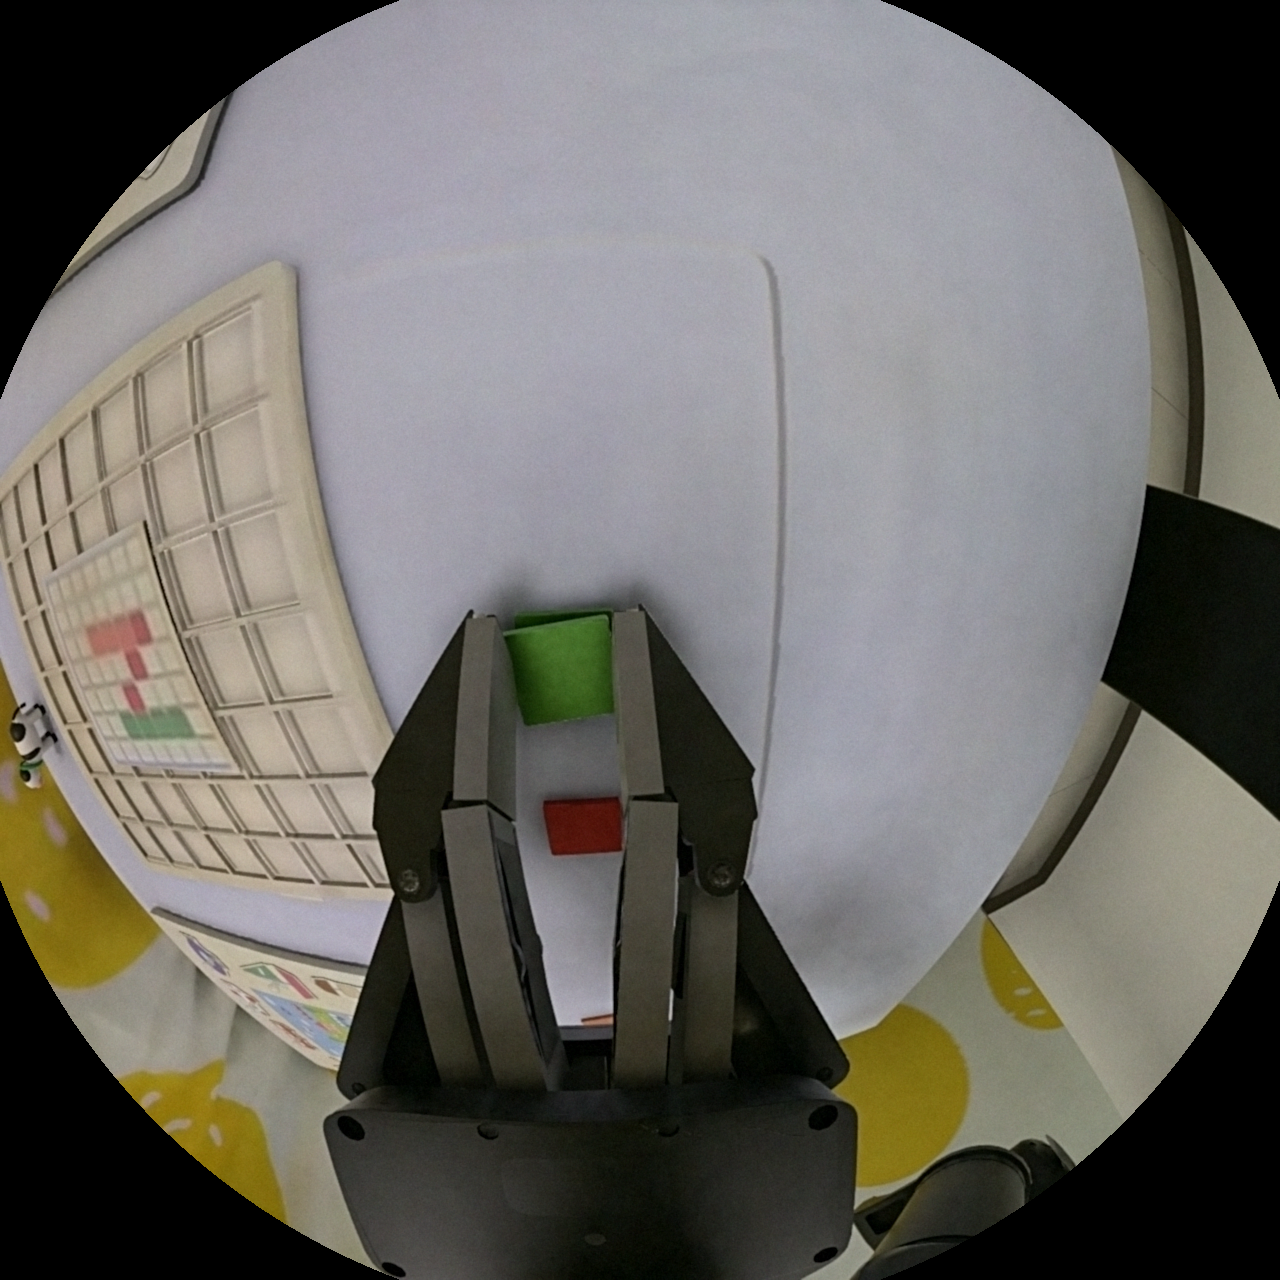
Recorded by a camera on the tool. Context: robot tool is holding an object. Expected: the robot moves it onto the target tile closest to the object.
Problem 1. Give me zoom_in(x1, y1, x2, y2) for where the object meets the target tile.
zoom_in(470, 550, 670, 750)
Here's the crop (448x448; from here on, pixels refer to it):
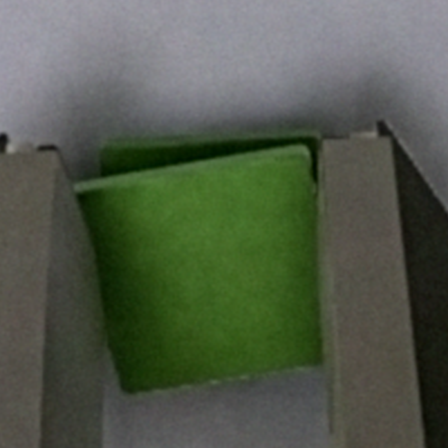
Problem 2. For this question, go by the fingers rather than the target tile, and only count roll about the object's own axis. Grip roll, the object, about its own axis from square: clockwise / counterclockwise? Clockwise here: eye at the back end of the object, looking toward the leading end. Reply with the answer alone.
Counterclockwise
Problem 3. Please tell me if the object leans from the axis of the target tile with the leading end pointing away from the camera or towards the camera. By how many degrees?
Towards, 2°
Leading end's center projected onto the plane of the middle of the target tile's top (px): [212, 227]
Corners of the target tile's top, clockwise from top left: [97, 146], [322, 135], [327, 331], [120, 341]
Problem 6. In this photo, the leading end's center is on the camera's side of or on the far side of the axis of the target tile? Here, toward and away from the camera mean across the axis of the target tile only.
Camera's side
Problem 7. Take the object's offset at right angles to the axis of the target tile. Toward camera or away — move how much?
2 mm away from the camera.
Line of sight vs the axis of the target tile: 26°
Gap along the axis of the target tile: 11 mm
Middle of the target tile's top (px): [216, 243]
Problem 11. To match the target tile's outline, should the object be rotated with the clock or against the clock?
with
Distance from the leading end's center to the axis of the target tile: 2 mm
